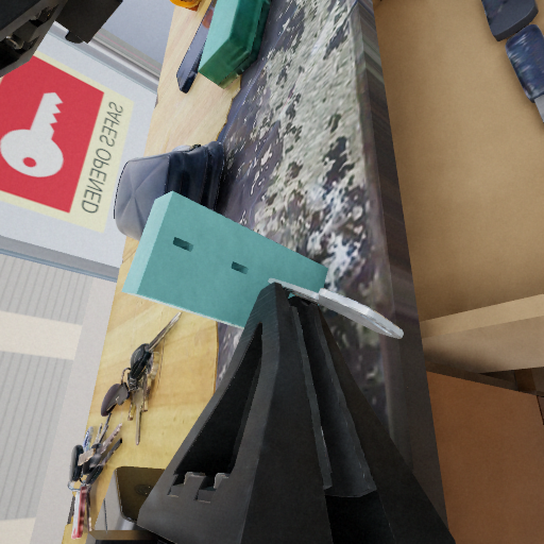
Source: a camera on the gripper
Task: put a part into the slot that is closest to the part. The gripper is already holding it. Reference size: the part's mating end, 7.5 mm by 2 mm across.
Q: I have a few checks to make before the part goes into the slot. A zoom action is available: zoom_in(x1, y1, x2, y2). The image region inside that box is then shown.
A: zoom_in(200, 210, 330, 340)
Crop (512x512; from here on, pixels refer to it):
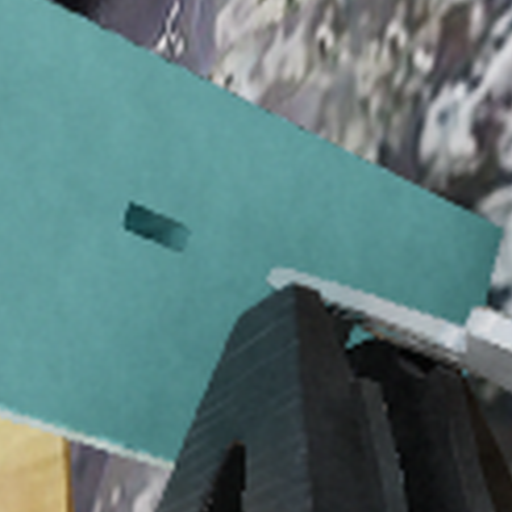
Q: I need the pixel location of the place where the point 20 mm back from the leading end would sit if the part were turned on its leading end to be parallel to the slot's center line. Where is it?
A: (406, 284)
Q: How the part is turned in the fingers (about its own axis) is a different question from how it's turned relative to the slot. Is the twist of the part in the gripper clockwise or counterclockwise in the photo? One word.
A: clockwise
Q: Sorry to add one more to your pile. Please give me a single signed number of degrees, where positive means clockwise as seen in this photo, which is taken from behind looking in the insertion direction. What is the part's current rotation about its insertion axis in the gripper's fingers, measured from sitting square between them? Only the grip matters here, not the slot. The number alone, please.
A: 11.4
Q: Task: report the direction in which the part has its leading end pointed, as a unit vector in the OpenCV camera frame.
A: [-0.48, -0.15, 0.86]
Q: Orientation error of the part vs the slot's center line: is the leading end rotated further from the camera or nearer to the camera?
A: further
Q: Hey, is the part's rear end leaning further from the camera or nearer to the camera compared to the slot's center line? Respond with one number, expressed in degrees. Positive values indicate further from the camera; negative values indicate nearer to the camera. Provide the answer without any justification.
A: -6.4
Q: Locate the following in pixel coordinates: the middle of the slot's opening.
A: (156, 228)
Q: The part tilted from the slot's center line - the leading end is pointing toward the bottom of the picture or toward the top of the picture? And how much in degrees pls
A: 9.3 degrees up
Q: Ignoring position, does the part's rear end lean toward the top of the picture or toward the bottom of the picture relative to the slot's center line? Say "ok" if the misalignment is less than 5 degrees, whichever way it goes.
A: down
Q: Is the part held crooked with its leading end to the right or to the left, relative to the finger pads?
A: left
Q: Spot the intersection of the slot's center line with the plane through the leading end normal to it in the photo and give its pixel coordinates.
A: (280, 224)
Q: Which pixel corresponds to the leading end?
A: (276, 281)
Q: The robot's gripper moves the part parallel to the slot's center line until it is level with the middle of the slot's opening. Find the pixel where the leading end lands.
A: (153, 278)
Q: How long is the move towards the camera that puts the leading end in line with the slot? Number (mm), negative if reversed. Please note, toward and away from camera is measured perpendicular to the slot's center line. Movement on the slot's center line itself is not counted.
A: -0.5
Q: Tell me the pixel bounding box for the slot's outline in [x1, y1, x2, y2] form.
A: [121, 201, 191, 254]
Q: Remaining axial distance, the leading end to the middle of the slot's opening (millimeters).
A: 24.4 mm
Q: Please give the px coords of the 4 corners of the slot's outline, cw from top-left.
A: (129, 201), (191, 227), (183, 254), (121, 228)
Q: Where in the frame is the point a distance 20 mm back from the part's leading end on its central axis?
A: (384, 321)
